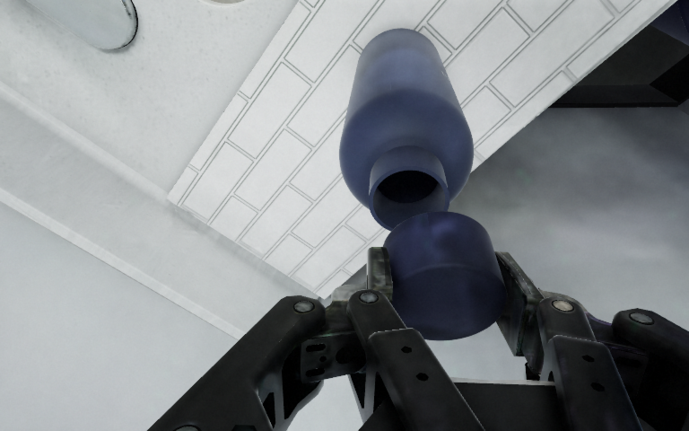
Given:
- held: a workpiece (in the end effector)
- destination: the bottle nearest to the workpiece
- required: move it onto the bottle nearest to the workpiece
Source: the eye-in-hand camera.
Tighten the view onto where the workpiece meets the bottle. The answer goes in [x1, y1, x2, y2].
[290, 130, 510, 350]
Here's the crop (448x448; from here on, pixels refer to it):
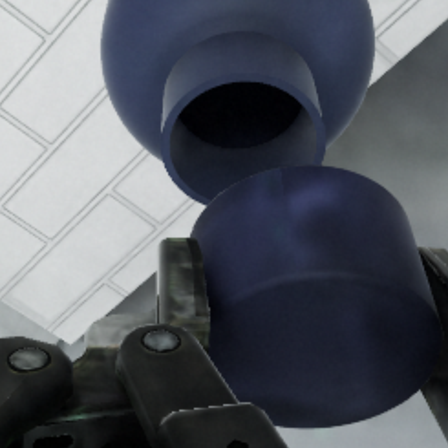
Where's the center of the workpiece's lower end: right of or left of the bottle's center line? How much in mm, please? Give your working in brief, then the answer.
Leading end at (297, 246), bottle at (242, 146)
Gap along the axis ≈ 31.2 mm
Pushed straight on, it lands at (284, 159)
Its miss has a component of 39.9 px right
Scale that way ≈ 4.55 px/mm
Offset = 39.9 / 4.55 = 8.8 mm
Answer: 8.8 mm right
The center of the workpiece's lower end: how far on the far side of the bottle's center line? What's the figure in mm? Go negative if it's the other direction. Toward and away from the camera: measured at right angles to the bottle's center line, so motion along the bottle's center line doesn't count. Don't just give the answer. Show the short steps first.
Leading end at (297, 246), bottle at (242, 146)
Gap along the axis ≈ 31.2 mm
Pushed straight on, it lands at (284, 159)
Its miss has a component of 17.7 px away from the camera
Scale that way ≈ 3.78 px/mm
Offset = 17.7 / 3.78 = 4.7 mm
Answer: 4.7
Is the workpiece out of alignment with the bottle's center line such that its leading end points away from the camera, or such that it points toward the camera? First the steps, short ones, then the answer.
Leading end at (297, 246)
20 mm back along its center line: (310, 326)
If it were straight, that would be at (307, 317)
The difference has a component of 10.1 px away from the camera
At about 4.2 px/mm, that's 10.1 / 4.2 = 2.4 mm
Its tail end leans asin(2.4 / 20) = 7° that way, so its leading end points toward the camera
Answer: Toward
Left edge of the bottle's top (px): (160, 156)
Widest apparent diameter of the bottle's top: 165 px
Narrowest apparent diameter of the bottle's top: 138 px
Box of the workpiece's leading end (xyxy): [188, 162, 410, 317]
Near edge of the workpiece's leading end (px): (289, 162)
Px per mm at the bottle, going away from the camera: 3.8
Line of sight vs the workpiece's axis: 46°
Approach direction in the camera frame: [0.08, -0.55, 0.83]
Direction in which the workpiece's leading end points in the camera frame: [0.04, -0.65, 0.76]
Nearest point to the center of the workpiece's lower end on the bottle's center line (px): (249, 231)
